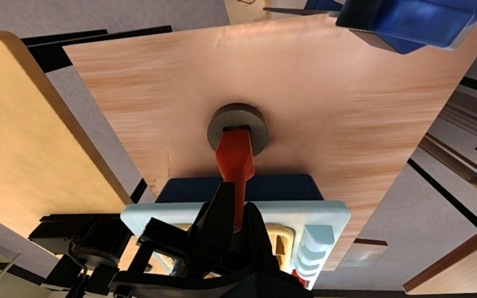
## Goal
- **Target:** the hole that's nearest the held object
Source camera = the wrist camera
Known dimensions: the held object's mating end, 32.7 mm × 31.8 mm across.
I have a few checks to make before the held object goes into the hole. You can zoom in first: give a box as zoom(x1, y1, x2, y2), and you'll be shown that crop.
zoom(180, 100, 280, 200)
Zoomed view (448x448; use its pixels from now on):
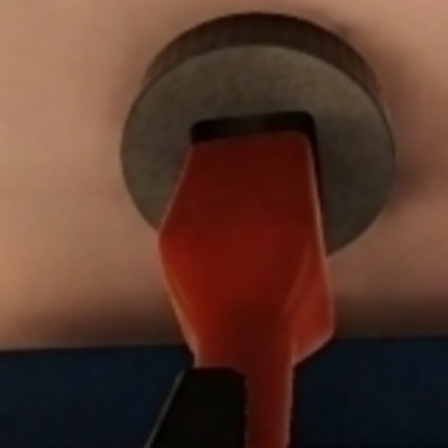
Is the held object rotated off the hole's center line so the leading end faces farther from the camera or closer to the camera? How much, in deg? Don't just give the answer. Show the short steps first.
Leading end at (255, 189)
50 mm back along its center line: (246, 318)
If it were straight, that would be at (245, 329)
The difference has a component of 10.6 px closer to the camera
At about 3.42 px/mm, that's 10.6 / 3.42 = 3.1 mm
Its tail end leans asin(3.1 / 50) = 4° that way, so its leading end points farther from the camera
Answer: Farther, 4°
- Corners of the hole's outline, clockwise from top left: (185, 120), (314, 109), (323, 215), (206, 224)
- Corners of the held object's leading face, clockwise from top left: (182, 141), (308, 125), (323, 234), (207, 246)
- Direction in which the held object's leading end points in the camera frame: [0.03, -0.56, 0.83]
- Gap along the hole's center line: 8.6 mm
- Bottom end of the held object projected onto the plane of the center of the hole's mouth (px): (256, 170)
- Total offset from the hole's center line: 0.2 mm
